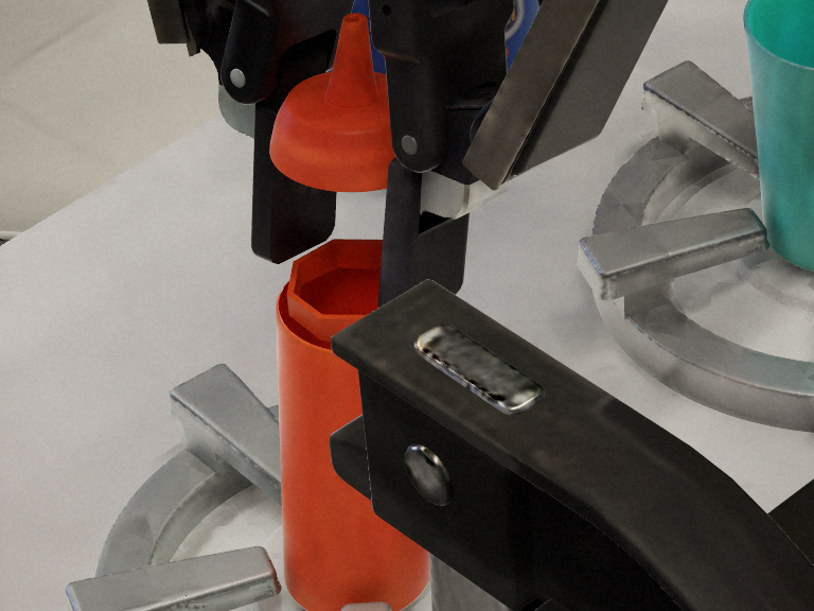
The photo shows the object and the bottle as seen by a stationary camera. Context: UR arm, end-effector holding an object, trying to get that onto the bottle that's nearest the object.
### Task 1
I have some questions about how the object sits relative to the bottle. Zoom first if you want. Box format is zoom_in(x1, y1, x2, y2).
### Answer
zoom_in(140, 0, 570, 430)
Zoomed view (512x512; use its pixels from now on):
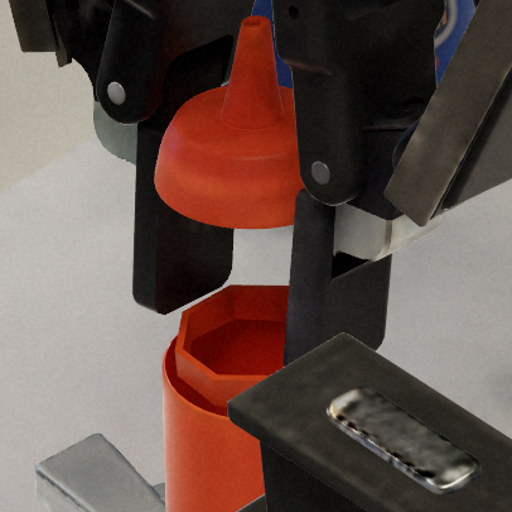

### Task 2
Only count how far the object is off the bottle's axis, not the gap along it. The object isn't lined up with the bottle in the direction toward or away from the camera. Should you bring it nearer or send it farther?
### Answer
Nearer

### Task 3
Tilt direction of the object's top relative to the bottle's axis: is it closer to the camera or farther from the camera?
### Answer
Farther

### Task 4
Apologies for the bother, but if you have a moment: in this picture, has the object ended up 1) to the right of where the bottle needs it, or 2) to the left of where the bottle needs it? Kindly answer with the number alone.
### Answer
1
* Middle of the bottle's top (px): (252, 332)
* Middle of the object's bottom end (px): (252, 181)
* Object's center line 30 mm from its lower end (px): (247, 33)
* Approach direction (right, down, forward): [0.07, 0.77, 0.64]
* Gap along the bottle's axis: 30.1 mm
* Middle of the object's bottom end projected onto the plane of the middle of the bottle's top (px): (265, 311)
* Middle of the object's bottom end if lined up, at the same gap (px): (239, 202)
